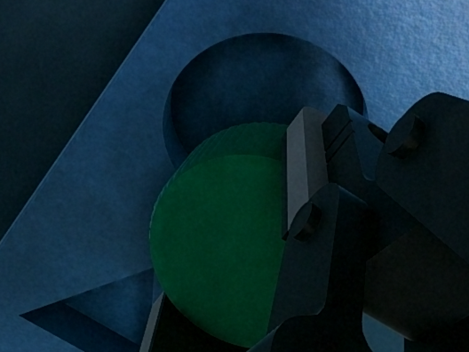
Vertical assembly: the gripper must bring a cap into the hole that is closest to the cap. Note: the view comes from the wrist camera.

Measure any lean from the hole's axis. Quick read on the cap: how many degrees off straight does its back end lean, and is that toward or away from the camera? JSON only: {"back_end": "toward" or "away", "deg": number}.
{"back_end": "toward", "deg": 7}
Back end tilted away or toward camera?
toward
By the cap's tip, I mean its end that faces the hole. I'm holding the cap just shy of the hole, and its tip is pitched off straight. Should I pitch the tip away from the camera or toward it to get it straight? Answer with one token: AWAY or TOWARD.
TOWARD
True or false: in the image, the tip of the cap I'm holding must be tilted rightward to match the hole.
False
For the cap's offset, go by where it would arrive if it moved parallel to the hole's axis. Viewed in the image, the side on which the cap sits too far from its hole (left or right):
Right
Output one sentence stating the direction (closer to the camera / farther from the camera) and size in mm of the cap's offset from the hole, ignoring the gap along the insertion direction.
The cap is 16.8 mm farther from the camera.
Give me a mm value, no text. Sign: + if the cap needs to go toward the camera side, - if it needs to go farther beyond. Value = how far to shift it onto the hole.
16.8
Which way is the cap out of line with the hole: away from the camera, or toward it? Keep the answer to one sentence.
It is out of line away from the camera.
